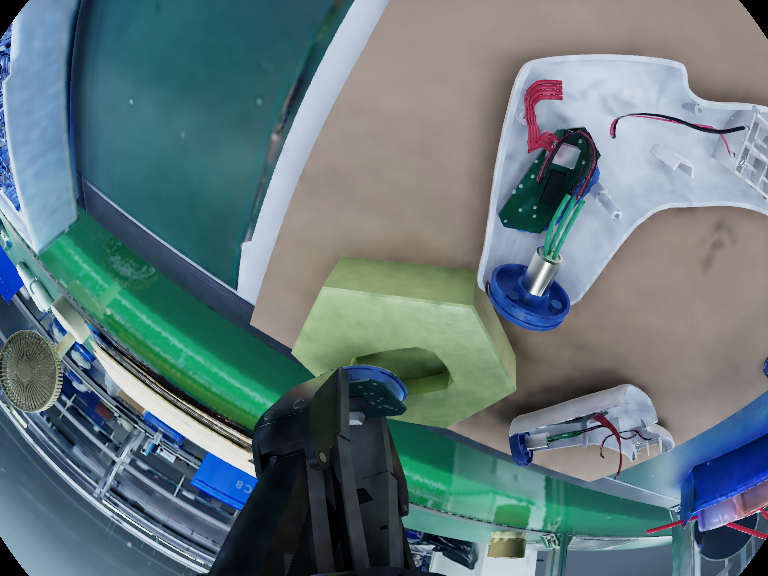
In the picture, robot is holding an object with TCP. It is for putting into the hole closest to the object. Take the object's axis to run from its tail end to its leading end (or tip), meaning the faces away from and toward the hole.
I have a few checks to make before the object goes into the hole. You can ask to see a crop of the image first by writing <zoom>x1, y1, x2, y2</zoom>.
<zoom>290, 270, 540, 520</zoom>
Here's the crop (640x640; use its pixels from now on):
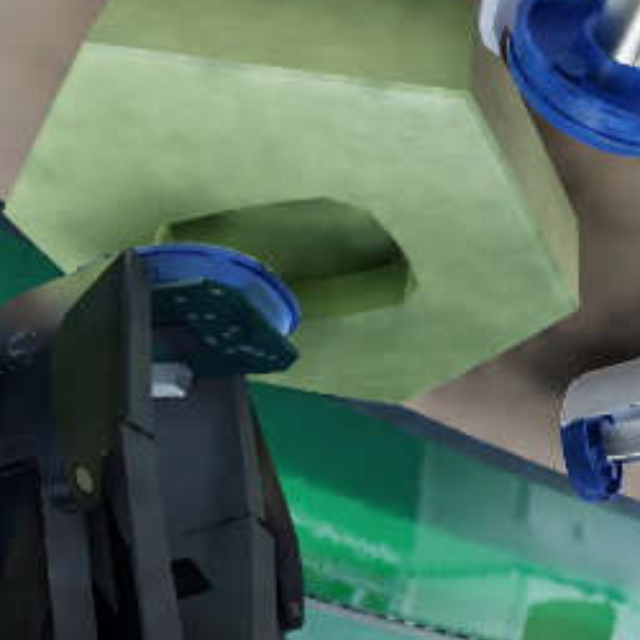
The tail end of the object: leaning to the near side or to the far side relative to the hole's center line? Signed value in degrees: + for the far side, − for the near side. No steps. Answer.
-1
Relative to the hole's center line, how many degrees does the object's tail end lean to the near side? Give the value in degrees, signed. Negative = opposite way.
1
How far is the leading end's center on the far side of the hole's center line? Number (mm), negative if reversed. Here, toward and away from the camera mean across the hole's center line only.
10
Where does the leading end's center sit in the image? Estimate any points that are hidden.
(181, 291)
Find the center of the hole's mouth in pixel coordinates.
(274, 269)
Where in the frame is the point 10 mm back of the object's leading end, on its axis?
(166, 334)
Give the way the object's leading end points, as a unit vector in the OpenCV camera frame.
[0.25, -0.61, 0.75]
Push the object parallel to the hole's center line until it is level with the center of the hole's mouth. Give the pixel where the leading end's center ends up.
(188, 271)
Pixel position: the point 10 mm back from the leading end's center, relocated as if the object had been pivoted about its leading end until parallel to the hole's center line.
(166, 334)
